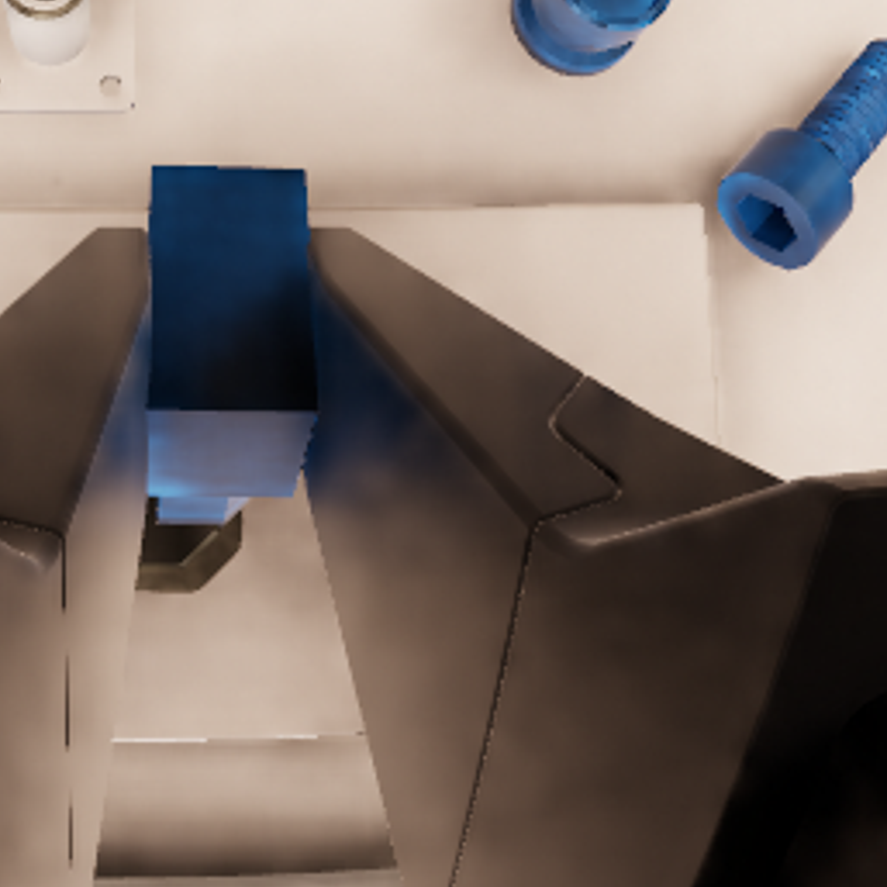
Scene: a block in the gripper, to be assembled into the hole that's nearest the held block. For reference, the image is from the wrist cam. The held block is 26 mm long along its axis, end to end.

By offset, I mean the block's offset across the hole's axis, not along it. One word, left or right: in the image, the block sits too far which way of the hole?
right
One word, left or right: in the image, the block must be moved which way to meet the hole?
left
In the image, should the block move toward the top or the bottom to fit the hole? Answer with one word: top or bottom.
bottom
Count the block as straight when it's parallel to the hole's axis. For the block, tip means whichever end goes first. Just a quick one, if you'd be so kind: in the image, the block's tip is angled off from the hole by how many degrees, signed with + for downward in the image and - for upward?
+22.5°
